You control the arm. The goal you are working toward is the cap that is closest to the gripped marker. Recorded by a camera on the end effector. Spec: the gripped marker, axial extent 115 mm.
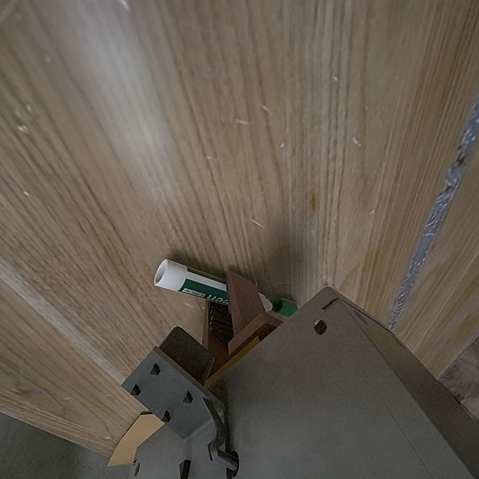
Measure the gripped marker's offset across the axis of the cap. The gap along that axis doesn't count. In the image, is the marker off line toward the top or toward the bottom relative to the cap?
Toward the bottom
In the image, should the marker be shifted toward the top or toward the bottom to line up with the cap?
Toward the top
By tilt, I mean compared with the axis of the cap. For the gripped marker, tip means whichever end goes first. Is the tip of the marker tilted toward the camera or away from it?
away
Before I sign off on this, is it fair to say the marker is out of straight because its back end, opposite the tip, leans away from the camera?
No
